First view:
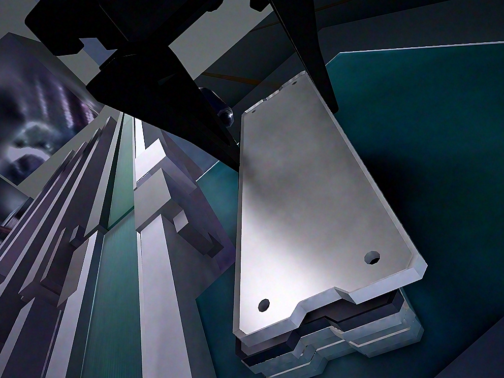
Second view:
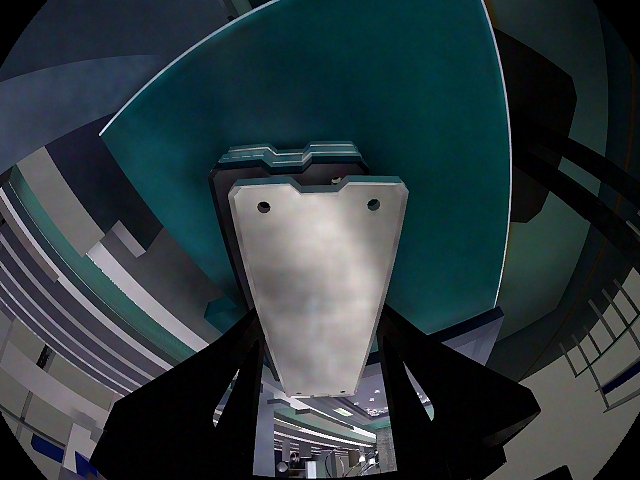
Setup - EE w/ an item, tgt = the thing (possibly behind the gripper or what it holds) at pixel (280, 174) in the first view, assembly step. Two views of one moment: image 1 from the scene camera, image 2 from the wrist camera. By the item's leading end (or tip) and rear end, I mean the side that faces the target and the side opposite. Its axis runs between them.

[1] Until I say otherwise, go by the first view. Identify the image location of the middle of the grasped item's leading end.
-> (288, 154)

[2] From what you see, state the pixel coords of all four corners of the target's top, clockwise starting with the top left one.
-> (239, 131), (300, 91), (405, 302), (235, 365)

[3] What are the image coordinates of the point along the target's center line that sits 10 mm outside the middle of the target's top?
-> (269, 160)

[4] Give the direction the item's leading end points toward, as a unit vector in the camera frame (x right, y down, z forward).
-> [0.58, 0.67, 0.47]

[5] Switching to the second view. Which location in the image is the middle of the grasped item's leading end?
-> (320, 338)

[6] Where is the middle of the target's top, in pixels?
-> (301, 323)

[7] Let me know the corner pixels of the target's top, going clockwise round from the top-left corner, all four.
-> (205, 168), (370, 159), (342, 378), (275, 380)

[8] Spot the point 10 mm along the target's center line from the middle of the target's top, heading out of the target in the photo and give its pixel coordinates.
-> (301, 339)

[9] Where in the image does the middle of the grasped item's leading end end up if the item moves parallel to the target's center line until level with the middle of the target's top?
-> (319, 324)

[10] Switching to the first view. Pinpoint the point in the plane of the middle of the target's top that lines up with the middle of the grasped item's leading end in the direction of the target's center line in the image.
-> (297, 167)

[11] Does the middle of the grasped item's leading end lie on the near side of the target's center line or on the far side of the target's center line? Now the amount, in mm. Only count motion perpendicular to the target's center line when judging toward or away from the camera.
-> 4.2 mm to the near side

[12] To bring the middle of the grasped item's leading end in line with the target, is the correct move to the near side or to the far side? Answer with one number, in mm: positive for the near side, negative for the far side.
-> -4.2

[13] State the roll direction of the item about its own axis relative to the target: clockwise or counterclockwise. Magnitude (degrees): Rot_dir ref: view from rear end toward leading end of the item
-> 0°

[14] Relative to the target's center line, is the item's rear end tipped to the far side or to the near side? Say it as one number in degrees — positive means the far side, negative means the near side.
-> +1

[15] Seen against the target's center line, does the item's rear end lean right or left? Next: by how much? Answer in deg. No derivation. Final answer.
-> 0°

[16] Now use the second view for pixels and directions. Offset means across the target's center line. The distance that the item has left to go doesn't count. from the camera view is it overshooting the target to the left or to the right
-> to the right
